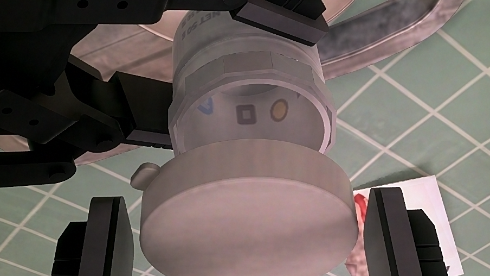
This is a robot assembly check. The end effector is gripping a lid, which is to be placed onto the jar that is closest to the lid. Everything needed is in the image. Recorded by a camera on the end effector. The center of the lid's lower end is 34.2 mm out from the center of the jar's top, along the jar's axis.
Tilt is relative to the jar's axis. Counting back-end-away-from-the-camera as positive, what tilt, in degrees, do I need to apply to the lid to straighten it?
-5.6 degrees

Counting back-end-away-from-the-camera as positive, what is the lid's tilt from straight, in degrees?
5.6 degrees

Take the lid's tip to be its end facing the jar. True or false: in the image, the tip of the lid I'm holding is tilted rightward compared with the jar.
True

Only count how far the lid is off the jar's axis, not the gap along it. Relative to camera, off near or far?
Near

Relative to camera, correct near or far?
Far

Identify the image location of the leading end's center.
(241, 203)

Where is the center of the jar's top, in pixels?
(254, 139)

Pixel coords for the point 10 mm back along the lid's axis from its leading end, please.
(243, 237)

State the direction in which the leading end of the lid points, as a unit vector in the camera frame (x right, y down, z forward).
[-0.08, -0.82, 0.57]

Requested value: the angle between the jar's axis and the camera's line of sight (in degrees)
44.7 degrees

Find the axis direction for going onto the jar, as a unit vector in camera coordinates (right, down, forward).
[-0.11, -0.76, 0.65]

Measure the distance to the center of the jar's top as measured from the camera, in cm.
20.3 cm

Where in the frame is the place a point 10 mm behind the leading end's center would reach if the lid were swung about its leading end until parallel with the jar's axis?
(244, 234)

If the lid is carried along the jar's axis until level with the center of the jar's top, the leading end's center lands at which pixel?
(235, 111)

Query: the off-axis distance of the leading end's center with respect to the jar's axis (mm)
13 mm
